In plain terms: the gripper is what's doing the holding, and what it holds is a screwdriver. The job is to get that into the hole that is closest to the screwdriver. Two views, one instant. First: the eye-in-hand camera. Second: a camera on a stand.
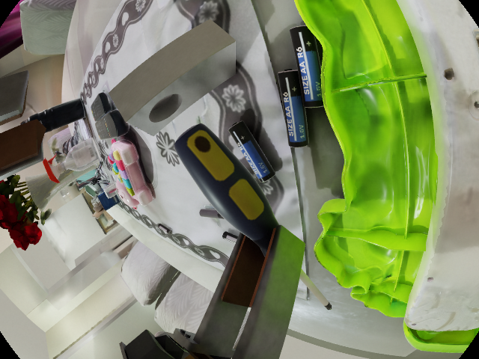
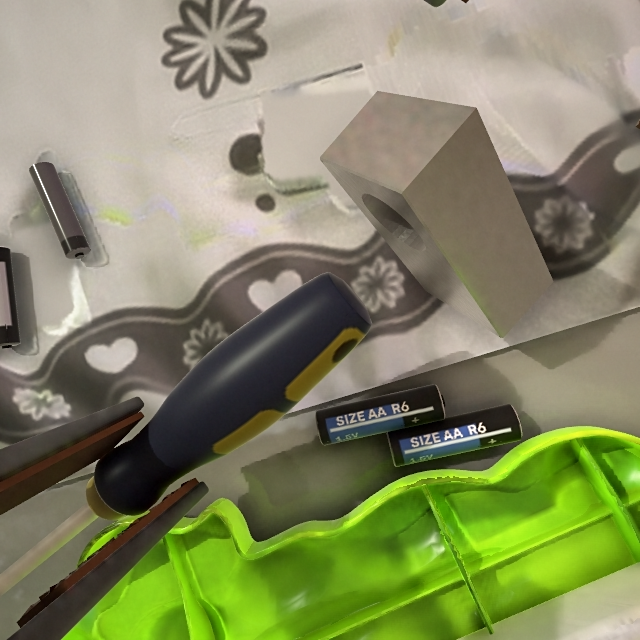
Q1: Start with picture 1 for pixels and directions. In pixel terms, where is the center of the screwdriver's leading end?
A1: (186, 132)
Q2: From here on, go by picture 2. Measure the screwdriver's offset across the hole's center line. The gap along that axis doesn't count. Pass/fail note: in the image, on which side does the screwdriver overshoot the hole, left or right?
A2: Right
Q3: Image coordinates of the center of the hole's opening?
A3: (393, 222)
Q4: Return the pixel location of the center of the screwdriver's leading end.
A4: (354, 295)
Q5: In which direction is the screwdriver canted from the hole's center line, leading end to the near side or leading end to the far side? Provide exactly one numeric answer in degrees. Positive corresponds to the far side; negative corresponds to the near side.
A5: -9
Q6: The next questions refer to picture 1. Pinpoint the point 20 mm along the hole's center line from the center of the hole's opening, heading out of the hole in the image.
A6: (183, 131)
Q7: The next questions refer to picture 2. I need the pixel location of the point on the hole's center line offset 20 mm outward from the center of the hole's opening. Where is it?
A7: (348, 273)
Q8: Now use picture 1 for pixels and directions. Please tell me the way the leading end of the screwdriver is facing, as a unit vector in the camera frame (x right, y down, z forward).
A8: [-0.60, -0.77, -0.24]
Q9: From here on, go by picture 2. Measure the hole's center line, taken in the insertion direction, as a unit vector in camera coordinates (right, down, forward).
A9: [0.66, -0.75, -0.03]
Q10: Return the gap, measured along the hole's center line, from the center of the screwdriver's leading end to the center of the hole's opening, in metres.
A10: 0.0239 m
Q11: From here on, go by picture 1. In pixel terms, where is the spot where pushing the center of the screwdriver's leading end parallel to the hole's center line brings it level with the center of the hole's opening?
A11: (164, 103)
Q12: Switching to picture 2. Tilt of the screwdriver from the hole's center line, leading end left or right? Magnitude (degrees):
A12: right, 9°
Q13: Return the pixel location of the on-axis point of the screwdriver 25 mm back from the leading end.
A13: (290, 347)
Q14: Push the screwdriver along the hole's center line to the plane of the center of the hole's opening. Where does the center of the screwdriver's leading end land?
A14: (409, 232)
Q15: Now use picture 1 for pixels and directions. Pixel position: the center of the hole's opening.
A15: (166, 108)
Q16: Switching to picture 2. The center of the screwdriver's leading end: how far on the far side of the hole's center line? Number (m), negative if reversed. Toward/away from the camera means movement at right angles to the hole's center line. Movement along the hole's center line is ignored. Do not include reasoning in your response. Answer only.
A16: -0.0041
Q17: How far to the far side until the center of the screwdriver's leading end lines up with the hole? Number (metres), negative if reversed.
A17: 0.0041
